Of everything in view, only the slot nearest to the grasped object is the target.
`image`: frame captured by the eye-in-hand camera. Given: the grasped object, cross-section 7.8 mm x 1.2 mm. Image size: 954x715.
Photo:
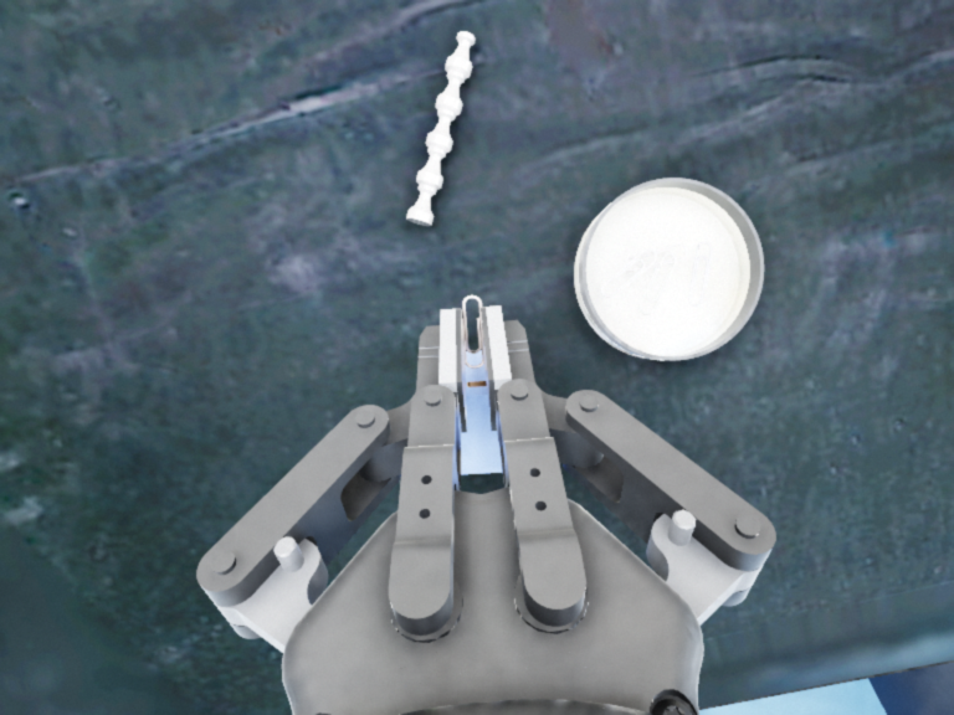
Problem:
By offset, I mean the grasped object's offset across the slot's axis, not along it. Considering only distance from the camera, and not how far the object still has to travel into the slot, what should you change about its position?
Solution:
Move it closer to the camera
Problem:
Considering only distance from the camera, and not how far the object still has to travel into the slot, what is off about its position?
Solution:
It is too far from the camera
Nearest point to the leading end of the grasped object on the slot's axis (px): (481, 371)
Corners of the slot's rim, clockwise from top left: (467, 382), (495, 380), (495, 385), (467, 387)
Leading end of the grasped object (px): (475, 368)
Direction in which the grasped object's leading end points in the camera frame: [0.06, 0.87, 0.50]
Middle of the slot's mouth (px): (481, 383)
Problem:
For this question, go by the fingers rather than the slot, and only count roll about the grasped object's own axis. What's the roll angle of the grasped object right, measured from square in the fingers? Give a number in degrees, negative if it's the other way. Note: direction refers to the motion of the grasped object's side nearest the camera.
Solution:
0
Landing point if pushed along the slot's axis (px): (476, 381)
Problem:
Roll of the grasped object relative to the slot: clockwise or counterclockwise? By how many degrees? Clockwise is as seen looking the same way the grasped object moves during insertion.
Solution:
0°
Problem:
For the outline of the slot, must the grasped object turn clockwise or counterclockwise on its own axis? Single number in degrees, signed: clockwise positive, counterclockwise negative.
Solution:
0
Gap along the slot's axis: 5.3 mm
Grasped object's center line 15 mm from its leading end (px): (472, 331)
